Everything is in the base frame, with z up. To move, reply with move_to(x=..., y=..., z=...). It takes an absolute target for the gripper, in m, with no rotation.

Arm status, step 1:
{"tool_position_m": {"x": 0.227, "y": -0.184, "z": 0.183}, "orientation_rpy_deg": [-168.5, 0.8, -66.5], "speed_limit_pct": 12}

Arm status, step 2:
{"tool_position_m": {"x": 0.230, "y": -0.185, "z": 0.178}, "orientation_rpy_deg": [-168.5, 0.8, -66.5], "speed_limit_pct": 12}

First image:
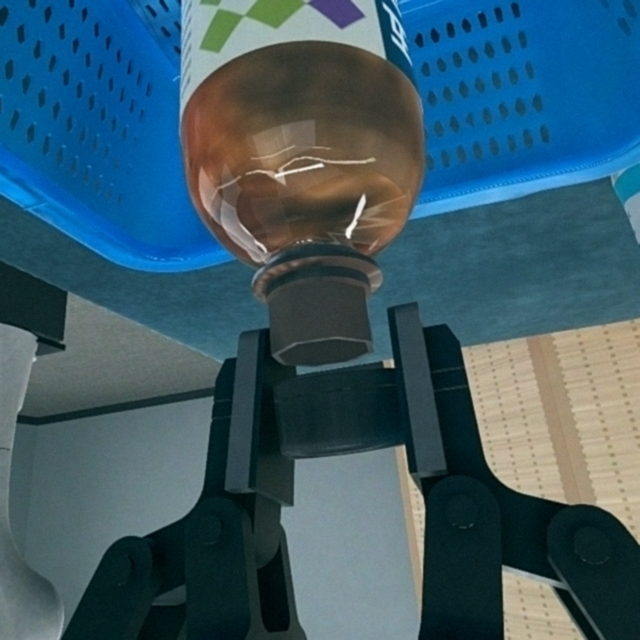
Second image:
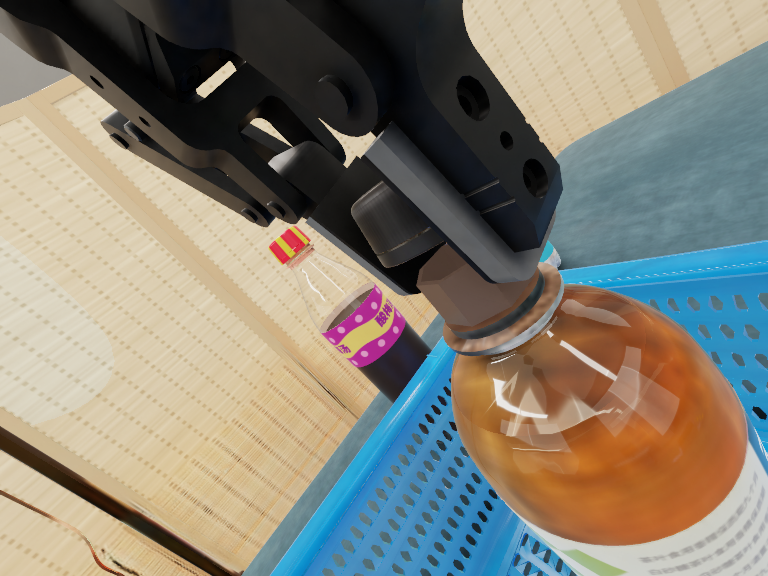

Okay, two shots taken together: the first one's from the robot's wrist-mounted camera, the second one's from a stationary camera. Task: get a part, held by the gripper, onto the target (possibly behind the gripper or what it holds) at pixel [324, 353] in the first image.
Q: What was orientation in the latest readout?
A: [-168.5, 0.8, -66.5]
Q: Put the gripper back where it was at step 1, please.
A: move_to(x=0.227, y=-0.184, z=0.183)
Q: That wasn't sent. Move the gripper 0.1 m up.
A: move_to(x=0.230, y=-0.185, z=0.278)
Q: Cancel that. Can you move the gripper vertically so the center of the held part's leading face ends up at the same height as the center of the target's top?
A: move_to(x=0.230, y=-0.185, z=0.172)
